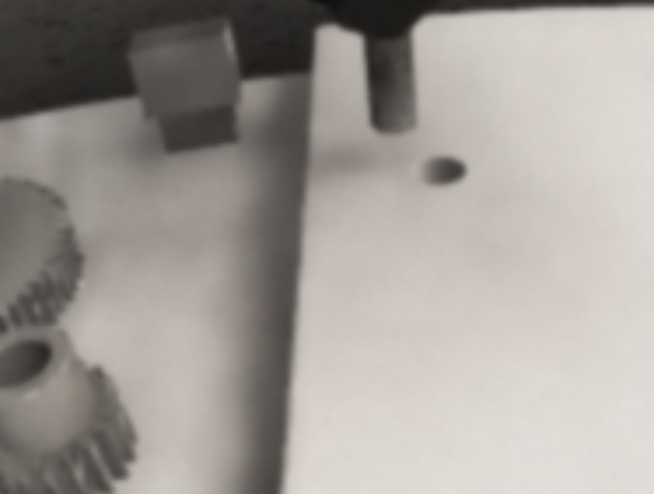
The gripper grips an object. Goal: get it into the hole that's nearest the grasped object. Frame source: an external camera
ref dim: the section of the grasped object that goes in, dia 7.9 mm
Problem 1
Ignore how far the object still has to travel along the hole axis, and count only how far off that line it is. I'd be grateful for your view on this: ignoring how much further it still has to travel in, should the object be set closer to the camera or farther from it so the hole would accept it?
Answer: closer

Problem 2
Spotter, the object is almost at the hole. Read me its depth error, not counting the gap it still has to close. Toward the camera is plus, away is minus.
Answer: -3.7 mm

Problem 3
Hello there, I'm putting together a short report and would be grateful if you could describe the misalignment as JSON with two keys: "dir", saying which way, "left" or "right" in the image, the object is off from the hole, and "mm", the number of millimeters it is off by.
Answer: {"dir": "left", "mm": 6.9}
